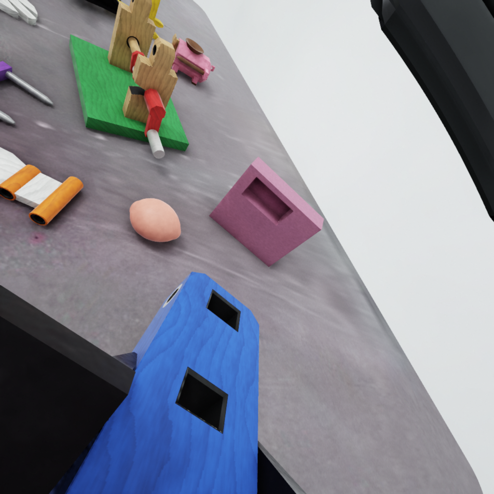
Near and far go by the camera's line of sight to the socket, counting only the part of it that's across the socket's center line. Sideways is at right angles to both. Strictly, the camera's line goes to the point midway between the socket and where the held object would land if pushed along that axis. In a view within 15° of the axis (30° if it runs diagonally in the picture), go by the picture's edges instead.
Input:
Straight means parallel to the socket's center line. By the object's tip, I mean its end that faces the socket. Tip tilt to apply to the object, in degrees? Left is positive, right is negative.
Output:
-7.3°
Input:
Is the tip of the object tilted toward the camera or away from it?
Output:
away
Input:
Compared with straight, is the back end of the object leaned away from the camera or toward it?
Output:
Toward the camera
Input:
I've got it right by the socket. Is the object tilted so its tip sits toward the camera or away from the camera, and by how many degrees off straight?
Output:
Tip away from the camera, 22.1°
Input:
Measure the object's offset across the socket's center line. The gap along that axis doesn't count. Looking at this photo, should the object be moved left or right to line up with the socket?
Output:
It should be moved left.
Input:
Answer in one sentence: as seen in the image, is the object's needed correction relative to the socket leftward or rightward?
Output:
Its needed correction is leftward.
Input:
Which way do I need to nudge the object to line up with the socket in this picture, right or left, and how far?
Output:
Left, 6.5 mm
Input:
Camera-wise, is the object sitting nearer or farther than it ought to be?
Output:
nearer
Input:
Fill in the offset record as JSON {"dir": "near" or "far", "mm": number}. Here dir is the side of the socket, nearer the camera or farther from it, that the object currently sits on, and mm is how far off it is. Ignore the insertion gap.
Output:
{"dir": "near", "mm": 11.0}
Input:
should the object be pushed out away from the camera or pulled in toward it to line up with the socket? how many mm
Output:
pushed out away from the camera, 11.0 mm
